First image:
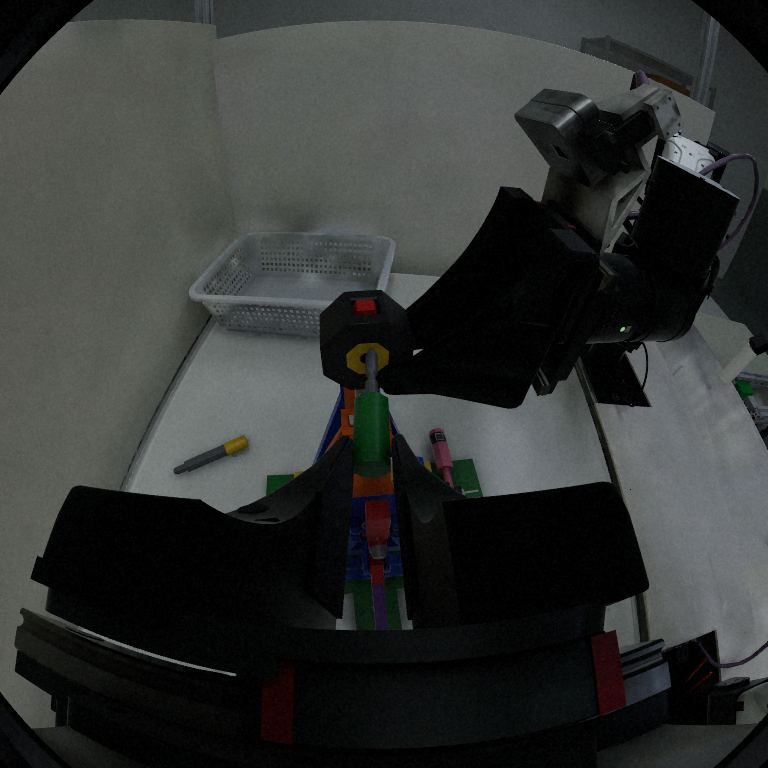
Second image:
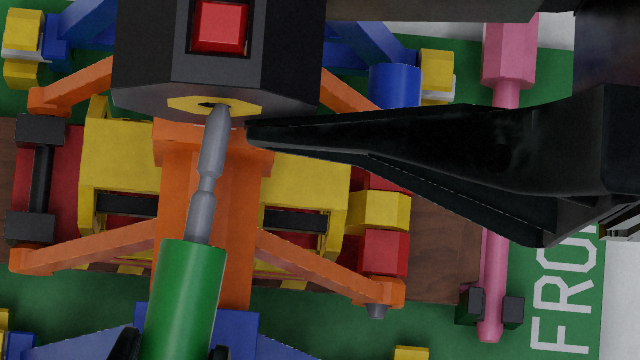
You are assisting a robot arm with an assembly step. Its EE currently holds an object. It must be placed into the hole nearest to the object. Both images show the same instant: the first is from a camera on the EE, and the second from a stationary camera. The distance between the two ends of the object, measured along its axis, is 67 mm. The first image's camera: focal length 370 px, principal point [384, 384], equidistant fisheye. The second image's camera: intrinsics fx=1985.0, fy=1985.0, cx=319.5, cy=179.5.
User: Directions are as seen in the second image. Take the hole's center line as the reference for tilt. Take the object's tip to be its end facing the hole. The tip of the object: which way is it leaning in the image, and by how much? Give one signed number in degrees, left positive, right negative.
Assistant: -7°

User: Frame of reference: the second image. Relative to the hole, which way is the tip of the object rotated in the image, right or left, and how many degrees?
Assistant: Right, 7 degrees

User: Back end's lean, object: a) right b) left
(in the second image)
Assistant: b

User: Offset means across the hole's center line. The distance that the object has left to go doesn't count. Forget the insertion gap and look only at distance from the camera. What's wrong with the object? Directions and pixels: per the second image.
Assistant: Too close to the camera.

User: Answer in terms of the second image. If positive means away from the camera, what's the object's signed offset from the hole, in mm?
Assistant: -7 mm

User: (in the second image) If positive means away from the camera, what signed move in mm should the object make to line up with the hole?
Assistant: +7 mm

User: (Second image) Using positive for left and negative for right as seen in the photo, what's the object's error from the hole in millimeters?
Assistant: -2 mm

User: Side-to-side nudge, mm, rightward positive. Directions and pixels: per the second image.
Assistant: -2 mm
